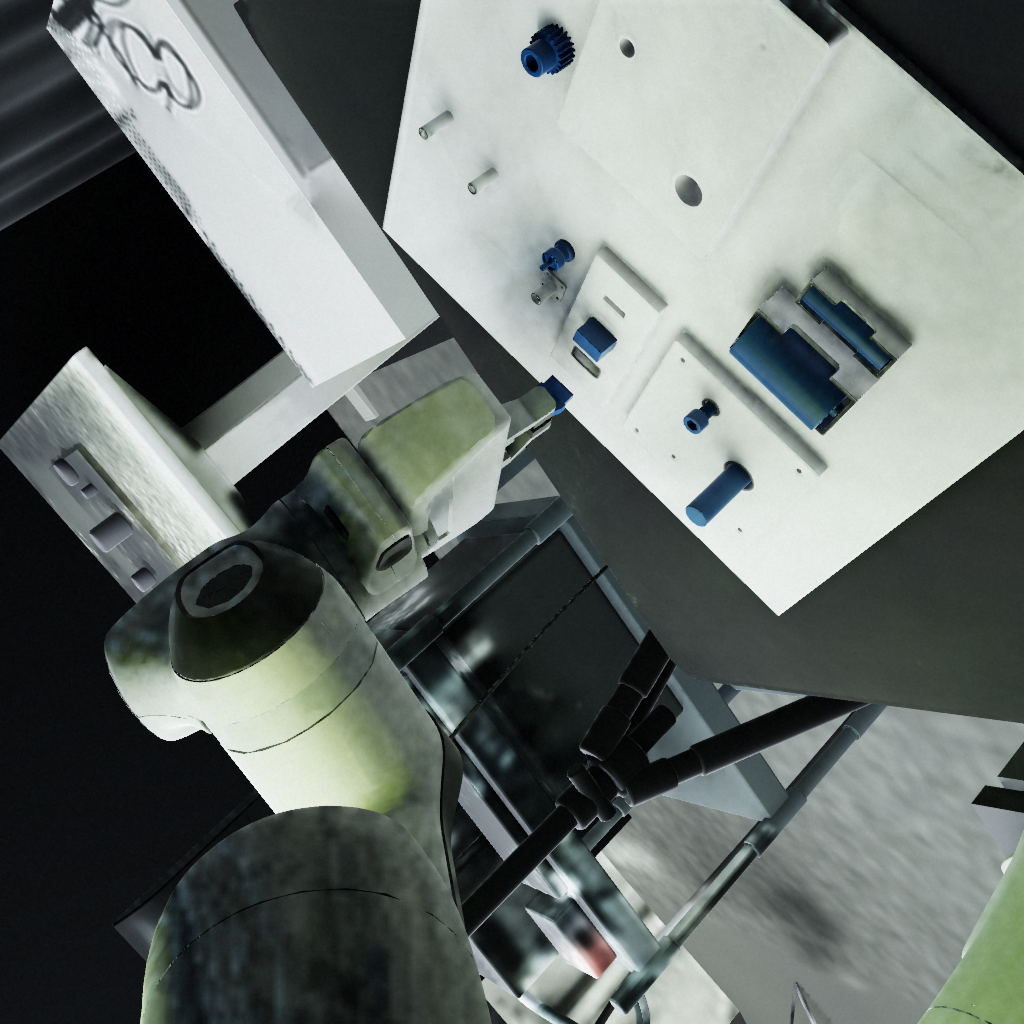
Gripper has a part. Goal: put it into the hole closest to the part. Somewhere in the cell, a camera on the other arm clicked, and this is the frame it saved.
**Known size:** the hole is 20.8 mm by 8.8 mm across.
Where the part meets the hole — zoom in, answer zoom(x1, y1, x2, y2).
zoom(520, 320, 620, 420)
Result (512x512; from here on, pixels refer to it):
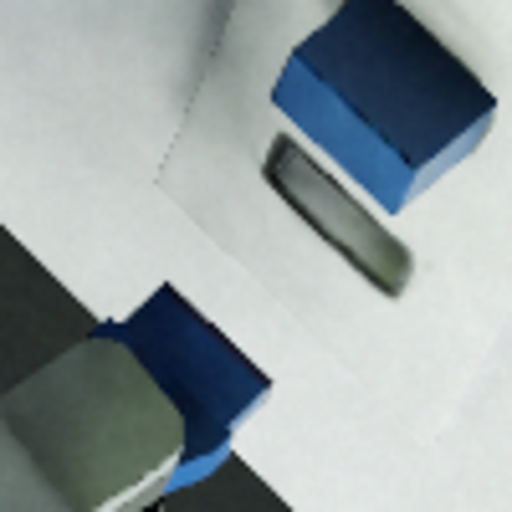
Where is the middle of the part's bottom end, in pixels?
x=217, y=339
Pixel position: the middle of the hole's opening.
x=337, y=217
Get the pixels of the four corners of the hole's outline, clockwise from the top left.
x=286, y=141, x=407, y=257, x=388, y=292, x=269, y=177
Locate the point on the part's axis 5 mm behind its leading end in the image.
x=189, y=366
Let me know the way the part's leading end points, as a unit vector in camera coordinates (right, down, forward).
[0.70, -0.68, 0.21]
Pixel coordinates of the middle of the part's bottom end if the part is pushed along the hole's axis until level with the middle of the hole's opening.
x=344, y=233
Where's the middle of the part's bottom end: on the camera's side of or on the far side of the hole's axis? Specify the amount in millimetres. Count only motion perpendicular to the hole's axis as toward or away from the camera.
1.4 mm to the far side
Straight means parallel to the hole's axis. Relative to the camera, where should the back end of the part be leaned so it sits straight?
Toward the camera
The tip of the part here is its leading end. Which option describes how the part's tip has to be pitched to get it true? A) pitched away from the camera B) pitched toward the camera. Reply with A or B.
A
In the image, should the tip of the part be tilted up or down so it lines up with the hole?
down
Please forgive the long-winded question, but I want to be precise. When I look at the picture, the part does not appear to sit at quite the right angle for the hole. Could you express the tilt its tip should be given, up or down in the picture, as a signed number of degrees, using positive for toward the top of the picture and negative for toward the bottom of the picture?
-3.5°
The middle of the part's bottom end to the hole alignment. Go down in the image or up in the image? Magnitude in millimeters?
2.0 mm up
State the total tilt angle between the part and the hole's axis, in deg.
11.7
